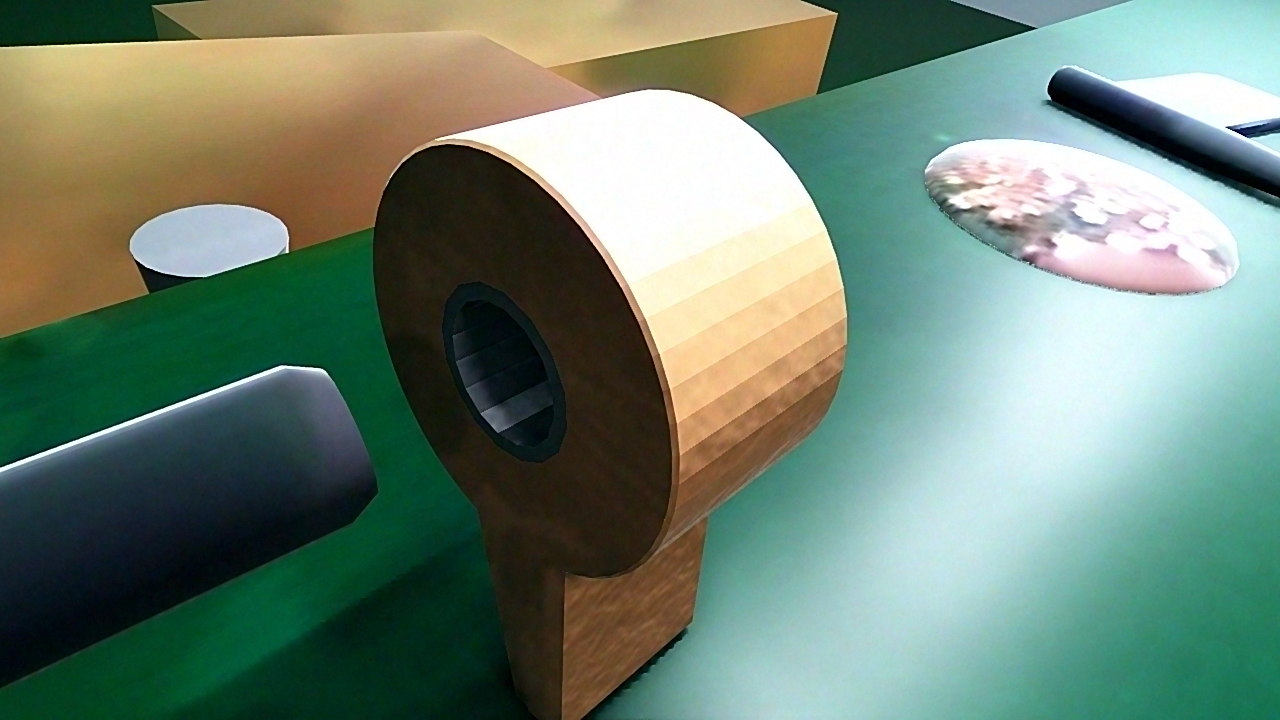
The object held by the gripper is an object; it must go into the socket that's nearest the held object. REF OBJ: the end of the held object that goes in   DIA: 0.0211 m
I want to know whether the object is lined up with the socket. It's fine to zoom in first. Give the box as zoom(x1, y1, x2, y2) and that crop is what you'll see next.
zoom(0, 20, 700, 720)
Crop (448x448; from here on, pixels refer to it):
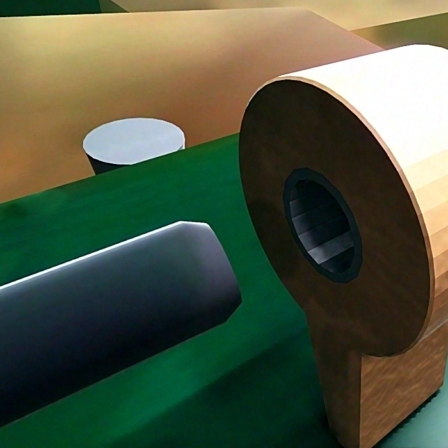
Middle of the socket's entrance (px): (320, 227)
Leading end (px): (222, 264)
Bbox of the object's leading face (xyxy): [202, 219, 243, 308]
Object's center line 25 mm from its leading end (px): (83, 322)
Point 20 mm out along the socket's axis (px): (239, 266)
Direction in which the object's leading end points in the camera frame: [0.81, -0.36, 0.47]
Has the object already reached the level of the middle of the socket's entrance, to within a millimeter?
No
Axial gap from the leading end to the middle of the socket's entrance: 22 mm
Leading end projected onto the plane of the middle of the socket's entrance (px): (310, 223)
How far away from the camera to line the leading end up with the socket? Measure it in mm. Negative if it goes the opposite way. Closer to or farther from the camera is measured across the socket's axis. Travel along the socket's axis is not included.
-3
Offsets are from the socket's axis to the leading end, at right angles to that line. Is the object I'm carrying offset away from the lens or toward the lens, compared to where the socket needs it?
It's offset away from the lens.
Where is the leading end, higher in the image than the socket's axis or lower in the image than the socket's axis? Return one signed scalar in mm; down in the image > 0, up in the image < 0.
-2
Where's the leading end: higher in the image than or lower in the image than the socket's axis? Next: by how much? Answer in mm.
Higher, 2 mm
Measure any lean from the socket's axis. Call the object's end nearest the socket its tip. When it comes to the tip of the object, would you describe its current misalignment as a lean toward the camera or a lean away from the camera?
Toward
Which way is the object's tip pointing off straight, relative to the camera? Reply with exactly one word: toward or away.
toward
